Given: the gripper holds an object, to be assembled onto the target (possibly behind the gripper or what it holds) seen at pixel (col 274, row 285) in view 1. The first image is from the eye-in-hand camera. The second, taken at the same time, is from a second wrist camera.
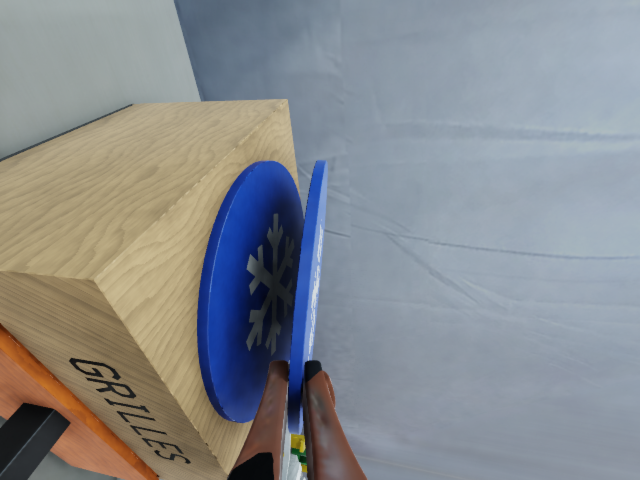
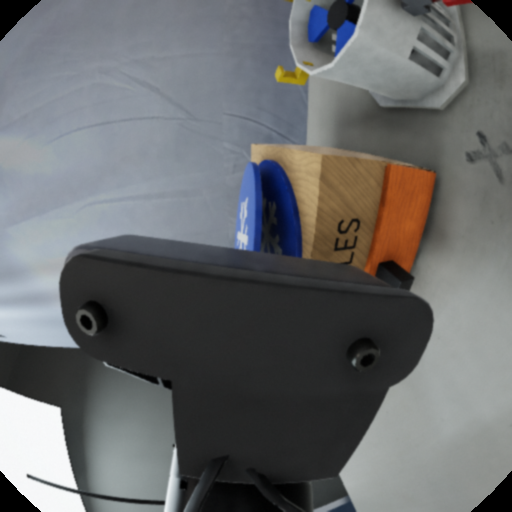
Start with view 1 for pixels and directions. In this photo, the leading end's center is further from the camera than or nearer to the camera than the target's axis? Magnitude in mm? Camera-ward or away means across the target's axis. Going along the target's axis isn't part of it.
Nearer, 1.9 mm
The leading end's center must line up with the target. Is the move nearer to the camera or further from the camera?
Further
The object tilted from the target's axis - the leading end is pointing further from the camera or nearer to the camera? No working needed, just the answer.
Nearer
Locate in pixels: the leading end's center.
(307, 288)
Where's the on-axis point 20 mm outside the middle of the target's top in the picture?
(306, 288)
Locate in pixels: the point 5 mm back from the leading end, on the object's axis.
(316, 289)
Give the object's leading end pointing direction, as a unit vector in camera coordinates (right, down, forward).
[-1.00, -0.09, 0.04]
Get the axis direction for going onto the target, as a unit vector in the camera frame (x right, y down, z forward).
[-0.98, -0.06, 0.21]
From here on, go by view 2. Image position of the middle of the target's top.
(266, 233)
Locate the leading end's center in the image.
(246, 237)
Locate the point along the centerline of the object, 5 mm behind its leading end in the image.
(241, 237)
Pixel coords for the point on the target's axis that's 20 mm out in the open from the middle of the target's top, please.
(247, 235)
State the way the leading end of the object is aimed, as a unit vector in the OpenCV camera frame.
[0.98, 0.05, 0.18]
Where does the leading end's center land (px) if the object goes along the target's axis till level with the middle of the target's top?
(267, 235)
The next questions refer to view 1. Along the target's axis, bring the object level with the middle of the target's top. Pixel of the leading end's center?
(273, 285)
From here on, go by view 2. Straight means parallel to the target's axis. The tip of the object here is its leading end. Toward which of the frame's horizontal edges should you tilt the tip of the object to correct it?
Toward the top edge
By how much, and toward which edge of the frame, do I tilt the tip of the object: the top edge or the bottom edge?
10° toward the top edge
